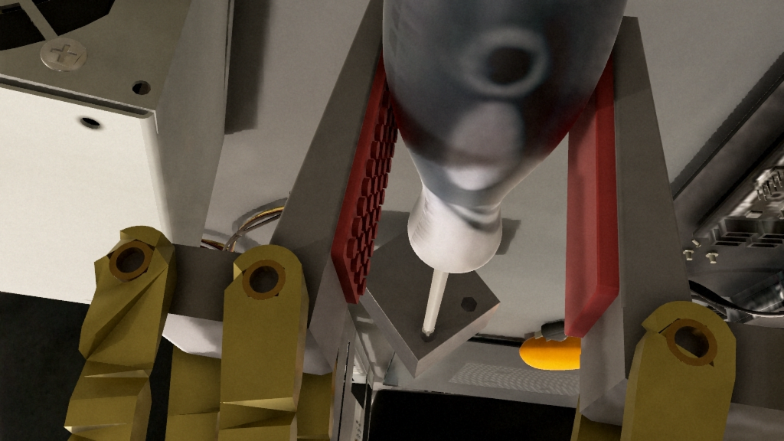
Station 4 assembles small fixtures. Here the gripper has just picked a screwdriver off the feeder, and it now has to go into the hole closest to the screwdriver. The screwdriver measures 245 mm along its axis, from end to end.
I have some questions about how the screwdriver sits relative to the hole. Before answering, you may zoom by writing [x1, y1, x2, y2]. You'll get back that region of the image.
[380, 290, 480, 390]
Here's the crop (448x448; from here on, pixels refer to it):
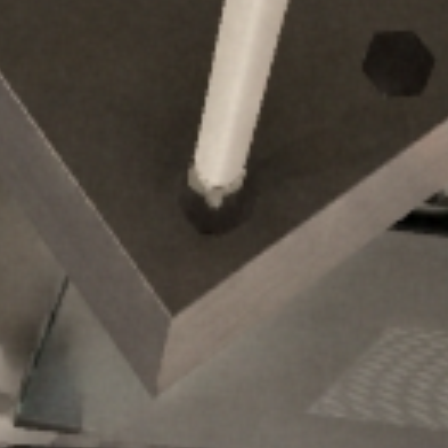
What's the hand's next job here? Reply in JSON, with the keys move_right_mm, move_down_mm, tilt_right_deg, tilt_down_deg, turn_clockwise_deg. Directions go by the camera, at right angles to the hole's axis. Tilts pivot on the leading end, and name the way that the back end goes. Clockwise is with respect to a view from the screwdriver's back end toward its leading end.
{"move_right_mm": 0.5, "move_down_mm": -0.1, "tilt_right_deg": 0, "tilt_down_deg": 0, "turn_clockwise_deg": 0}
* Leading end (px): [211, 192]
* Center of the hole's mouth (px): [215, 193]
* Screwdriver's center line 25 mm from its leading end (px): [224, 132]
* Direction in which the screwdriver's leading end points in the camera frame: [0.00, 0.44, 0.90]
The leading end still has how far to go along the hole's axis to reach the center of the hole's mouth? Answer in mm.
Unclear from nearly end-on: roughly 0 to 24 mm. A look from the side would help.
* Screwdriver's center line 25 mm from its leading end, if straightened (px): [226, 133]
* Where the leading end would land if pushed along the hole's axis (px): [211, 194]
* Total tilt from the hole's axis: 0.4 degrees
